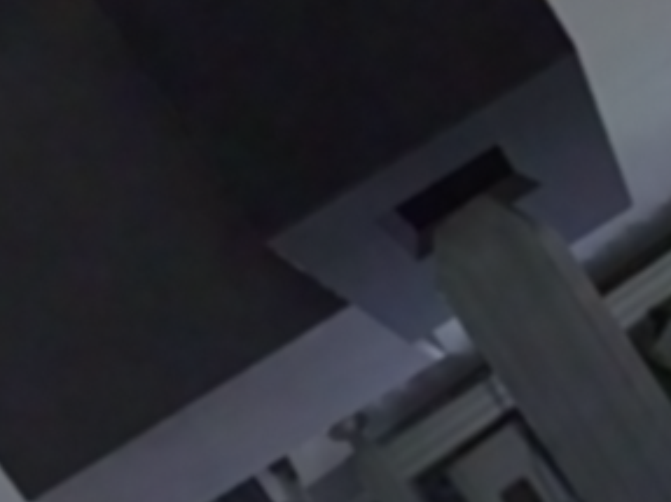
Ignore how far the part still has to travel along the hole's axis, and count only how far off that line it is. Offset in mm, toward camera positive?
9.1 mm
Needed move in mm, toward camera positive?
-9.1 mm
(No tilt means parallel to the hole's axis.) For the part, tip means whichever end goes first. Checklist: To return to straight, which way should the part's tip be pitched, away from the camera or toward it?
The tip should be pitched 4° away from the camera.
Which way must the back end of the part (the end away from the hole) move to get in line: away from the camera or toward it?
Toward it
